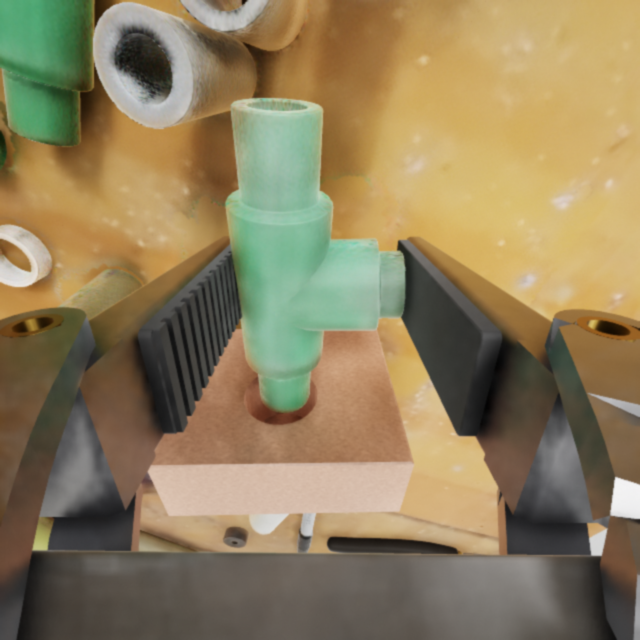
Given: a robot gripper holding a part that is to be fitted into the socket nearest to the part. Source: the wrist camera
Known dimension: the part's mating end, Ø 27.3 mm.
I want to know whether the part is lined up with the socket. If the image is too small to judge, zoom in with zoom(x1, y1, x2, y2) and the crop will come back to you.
zoom(150, 130, 510, 490)
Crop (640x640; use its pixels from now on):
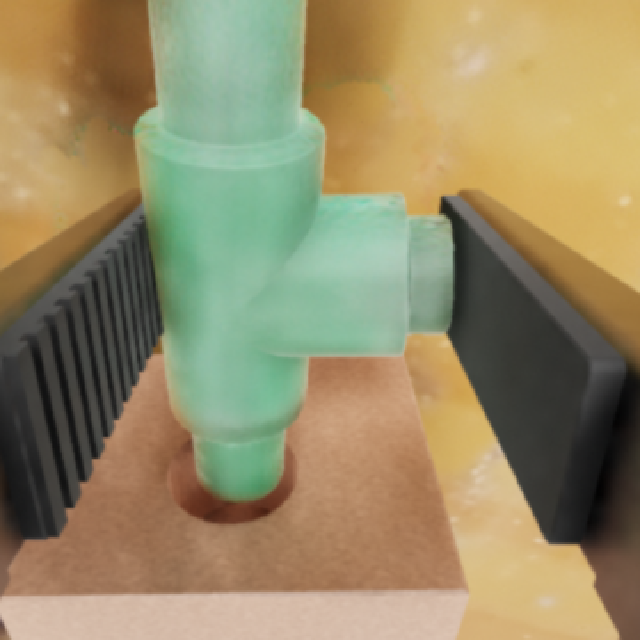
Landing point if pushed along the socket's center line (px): [240, 470]
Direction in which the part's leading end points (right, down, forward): [-0.04, 0.76, 0.65]
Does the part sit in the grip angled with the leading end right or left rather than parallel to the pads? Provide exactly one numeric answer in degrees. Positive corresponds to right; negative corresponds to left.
-2
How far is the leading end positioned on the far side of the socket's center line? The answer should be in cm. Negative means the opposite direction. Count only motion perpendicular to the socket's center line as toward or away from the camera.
-0.03
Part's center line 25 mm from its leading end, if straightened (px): [235, 382]
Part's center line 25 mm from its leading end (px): [237, 390]
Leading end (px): [240, 467]
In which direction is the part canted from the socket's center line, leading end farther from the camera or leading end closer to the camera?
Farther
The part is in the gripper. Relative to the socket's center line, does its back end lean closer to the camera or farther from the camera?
Closer
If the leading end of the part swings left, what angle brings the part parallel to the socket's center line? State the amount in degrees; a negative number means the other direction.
0
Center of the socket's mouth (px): [233, 470]
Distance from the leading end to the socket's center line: 0.17 cm
